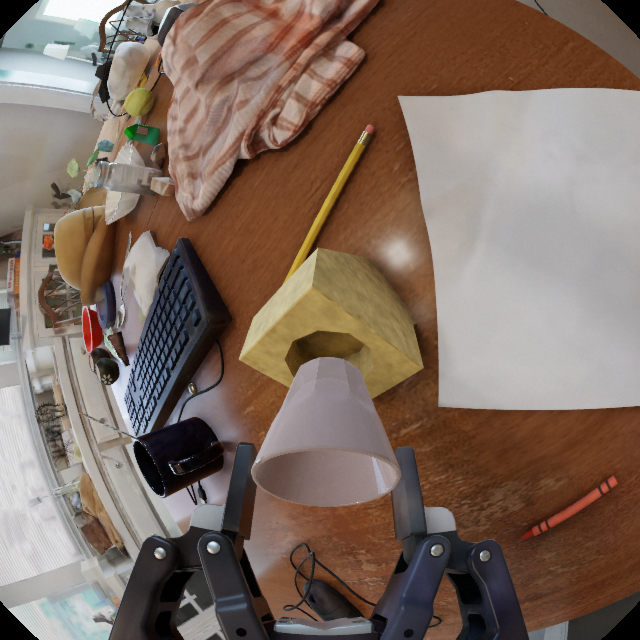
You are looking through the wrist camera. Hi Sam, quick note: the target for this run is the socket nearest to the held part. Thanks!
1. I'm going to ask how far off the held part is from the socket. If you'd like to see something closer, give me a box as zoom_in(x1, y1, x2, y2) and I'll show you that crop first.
zoom_in(180, 260, 480, 560)
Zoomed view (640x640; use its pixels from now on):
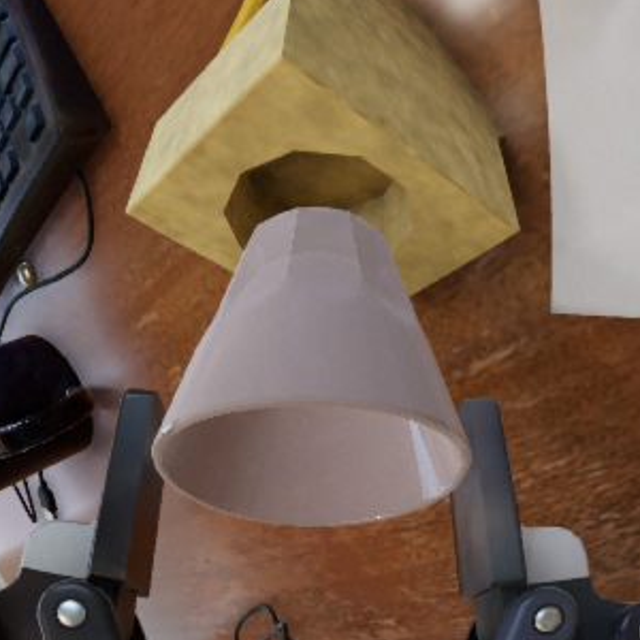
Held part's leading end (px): (316, 257)
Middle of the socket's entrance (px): (318, 220)
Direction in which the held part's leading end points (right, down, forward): [0.04, -0.57, 0.82]
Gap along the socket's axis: 10.4 mm
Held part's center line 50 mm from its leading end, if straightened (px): (305, 453)
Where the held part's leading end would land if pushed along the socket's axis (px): (318, 225)
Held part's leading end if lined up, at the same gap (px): (316, 252)
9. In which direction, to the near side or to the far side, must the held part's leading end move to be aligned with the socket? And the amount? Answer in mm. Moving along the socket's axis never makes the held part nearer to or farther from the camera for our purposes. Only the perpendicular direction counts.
Near side, 2.0 mm
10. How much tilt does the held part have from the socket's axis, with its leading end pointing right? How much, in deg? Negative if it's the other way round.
-1
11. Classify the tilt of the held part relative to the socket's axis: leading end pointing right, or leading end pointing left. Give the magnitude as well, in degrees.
Left, 1°
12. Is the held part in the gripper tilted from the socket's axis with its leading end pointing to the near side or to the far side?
Far side
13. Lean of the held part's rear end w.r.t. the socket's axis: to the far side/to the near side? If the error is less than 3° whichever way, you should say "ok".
Near side
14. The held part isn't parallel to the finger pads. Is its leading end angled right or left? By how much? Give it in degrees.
Right, 1°
